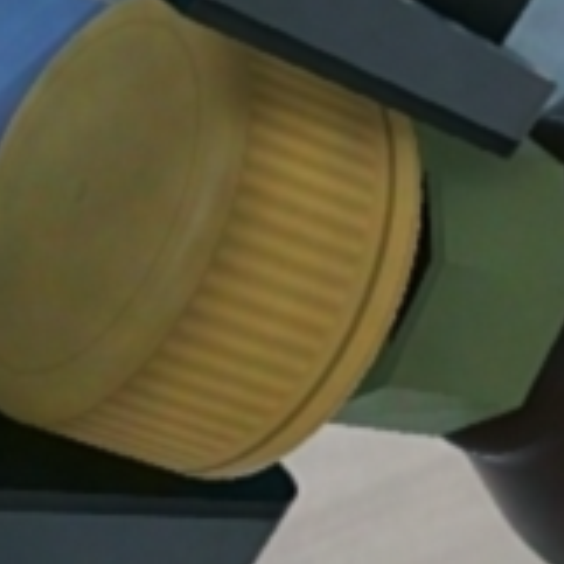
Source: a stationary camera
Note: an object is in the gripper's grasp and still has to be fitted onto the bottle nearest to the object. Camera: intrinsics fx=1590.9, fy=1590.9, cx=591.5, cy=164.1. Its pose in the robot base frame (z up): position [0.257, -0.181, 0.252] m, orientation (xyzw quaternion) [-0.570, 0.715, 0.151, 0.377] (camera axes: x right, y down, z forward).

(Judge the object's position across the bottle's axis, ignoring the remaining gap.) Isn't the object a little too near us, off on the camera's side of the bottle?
Yes
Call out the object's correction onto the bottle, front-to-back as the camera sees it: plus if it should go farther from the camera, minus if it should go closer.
+1.8 mm
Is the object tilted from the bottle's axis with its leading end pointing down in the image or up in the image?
down
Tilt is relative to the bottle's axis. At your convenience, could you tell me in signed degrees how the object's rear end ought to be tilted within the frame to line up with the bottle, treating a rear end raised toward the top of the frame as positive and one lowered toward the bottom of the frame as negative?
-7.9°
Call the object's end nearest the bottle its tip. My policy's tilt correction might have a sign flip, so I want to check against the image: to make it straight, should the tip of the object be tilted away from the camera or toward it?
The tip should be tilted toward the camera.
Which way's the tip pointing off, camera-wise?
Away from the camera.
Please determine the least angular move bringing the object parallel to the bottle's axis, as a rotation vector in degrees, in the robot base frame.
[-6, -6, 0]
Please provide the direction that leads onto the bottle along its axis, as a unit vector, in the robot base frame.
[0.00, 0.00, -1.00]
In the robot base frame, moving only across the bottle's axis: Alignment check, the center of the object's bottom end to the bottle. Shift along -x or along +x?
+x
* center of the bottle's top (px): (337,246)
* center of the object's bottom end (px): (275,264)
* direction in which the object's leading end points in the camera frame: [0.64, 0.34, 0.69]
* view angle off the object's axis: 55.4 deg
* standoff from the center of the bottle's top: 6.1 mm
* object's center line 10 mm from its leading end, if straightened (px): (152,239)
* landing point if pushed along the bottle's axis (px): (344,278)
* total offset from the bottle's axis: 2.9 mm
